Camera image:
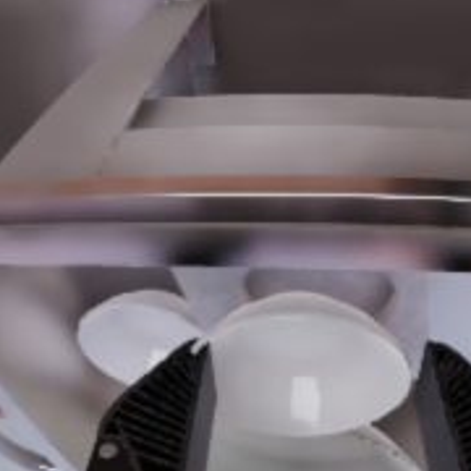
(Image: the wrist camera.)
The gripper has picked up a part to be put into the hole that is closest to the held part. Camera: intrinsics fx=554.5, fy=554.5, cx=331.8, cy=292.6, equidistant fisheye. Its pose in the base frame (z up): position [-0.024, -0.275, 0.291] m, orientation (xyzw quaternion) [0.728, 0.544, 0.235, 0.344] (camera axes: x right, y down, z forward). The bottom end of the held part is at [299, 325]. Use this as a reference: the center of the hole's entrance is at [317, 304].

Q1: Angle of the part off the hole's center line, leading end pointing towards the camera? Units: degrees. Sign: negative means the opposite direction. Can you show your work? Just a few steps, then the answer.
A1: Leading end at [299, 325]
20 mm back along its center line: [298, 376]
If it were straight, that would be at [294, 376]
The difference has a component of 0.0 px nearer to the camera
At about 1.69 px/mm, that's 0.0 / 1.69 = 0.0 mm
Its back end leans asin(0.0 / 20) = 0° that way
So: 0

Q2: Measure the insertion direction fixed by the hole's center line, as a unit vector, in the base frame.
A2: [0.00, 0.00, -1.00]

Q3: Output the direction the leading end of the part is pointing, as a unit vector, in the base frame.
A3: [-0.02, -0.05, -1.00]

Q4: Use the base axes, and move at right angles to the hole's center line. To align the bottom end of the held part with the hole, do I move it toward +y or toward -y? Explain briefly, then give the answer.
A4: Move to the right ≈ 5.7 mm, along [0.37, 0.93, 0.00]
Move further from the camera ≈ 5.5 mm, along [0.93, -0.37, 0.00]
y: 5.7 × 0.93 + 5.5 × -0.37 = 3.3 mm
So: +y

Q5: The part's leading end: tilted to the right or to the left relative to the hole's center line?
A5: Left

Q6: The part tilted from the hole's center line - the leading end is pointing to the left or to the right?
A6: Left

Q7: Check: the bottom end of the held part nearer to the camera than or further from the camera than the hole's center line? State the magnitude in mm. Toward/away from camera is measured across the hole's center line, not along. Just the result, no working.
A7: 5.5 mm nearer

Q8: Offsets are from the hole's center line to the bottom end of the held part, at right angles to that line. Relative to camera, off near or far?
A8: Near

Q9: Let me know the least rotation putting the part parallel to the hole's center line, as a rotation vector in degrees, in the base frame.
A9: [3, -1, 0]

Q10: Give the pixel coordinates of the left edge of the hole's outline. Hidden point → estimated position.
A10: [238, 298]

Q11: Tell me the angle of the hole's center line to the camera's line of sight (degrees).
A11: 50

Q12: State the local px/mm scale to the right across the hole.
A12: 2.8

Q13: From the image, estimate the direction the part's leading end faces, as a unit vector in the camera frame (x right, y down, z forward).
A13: [-0.03, -0.76, 0.65]

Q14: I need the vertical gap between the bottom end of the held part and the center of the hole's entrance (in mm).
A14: 14.3

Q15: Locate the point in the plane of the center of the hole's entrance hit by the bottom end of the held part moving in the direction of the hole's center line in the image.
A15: [302, 293]
